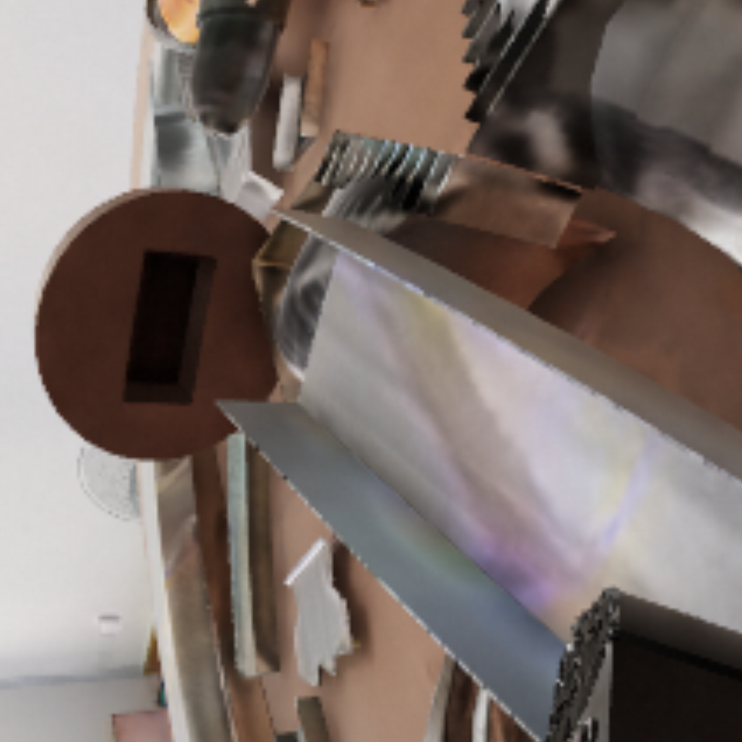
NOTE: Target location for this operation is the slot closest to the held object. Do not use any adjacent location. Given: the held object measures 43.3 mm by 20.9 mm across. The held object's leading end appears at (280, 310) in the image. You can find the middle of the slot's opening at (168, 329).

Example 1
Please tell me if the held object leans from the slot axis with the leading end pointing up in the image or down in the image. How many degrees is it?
up, 9 degrees
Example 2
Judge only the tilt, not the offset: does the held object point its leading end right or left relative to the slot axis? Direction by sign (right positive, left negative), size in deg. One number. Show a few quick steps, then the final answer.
Leading end at (280, 310)
50 mm back along its center line: (390, 393)
If it were straight, that would be at (360, 361)
The difference has a component of 25.4 px right
At about 5.64 px/mm, that's 25.4 / 5.64 = 4.5 mm
Its tail end leans asin(4.5 / 50) = 5° that way, so its leading end points left
So: -5
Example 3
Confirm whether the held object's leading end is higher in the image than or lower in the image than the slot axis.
higher
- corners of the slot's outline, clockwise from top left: (145, 249), (217, 257), (192, 405), (122, 402)
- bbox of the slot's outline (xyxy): [122, 249, 217, 405]
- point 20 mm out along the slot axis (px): (179, 343)
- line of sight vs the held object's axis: 29 degrees
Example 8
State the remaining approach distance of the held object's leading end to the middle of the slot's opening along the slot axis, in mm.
Can't tell exactly when looking along the axis: roughly 64 to 92 mm. A side view would settle it.
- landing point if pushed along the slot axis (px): (213, 266)
